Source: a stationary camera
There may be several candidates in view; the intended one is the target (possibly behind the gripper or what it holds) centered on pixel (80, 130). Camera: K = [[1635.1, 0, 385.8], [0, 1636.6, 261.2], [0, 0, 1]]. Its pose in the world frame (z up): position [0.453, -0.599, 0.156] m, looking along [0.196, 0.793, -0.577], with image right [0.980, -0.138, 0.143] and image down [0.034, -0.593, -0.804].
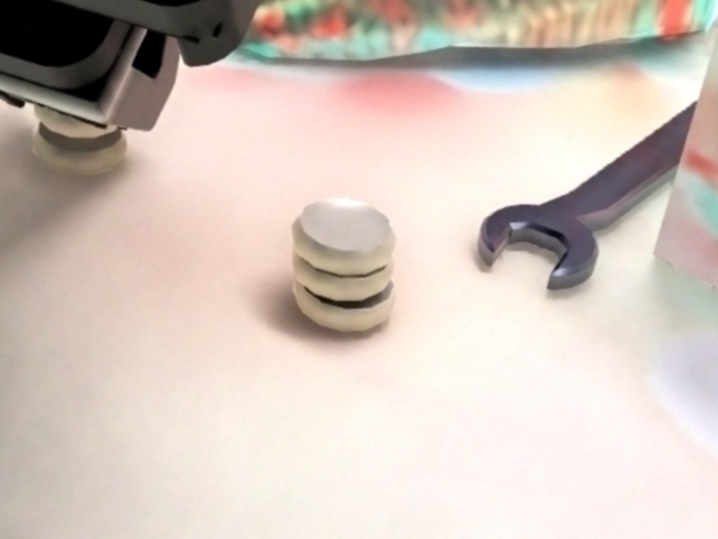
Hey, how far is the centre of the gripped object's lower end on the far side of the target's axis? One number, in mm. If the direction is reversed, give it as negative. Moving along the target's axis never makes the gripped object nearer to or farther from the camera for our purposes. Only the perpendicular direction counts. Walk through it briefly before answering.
Lower end at (81, 113), target at (80, 130)
Gap along the axis ≈ 3.3 mm
Pushed straight on, it lands at (80, 129)
Its miss has a component of 0.7 px further from the camera
Scale that way ≈ 3.08 px/mm
Offset = 0.7 / 3.08 = 0.2 mm
Final answer: 0.2

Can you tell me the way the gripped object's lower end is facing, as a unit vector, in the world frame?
[0.03, 0.06, -1.00]

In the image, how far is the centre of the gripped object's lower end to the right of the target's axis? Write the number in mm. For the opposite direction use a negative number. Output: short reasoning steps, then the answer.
Lower end at (81, 113), target at (80, 130)
Gap along the axis ≈ 3.3 mm
Pushed straight on, it lands at (80, 129)
Its miss has a component of 0.4 px to the right
Scale that way ≈ 5.92 px/mm
Offset = 0.4 / 5.92 = 0.1 mm
Final answer: 0.1

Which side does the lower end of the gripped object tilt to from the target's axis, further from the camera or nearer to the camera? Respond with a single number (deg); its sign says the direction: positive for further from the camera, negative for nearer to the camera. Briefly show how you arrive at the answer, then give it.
Lower end at (81, 113)
10 mm back along its center line: (82, 63)
If it were straight, that would be at (83, 61)
The difference has a component of 1.7 px nearer to the camera
At about 2.97 px/mm, that's 1.7 / 2.97 = 0.6 mm
Its back end leans asin(0.6 / 10) = 3° that way, so its lower end points further from the camera
Final answer: 3

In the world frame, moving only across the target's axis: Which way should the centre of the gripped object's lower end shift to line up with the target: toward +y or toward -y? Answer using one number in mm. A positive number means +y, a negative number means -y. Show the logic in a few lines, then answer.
Move to the right ≈ -0.1 mm, along [1.00, -0.01, 0.00]
Move further from the camera ≈ -0.2 mm, along [0.01, 1.00, 0.00]
y: -0.1 × -0.01 + -0.2 × 1.0 = -0.2 mm
Final answer: -0.2
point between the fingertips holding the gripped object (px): (95, 82)
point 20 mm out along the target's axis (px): (84, 26)
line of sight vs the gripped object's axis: 55°
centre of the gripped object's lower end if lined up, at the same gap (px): (81, 113)
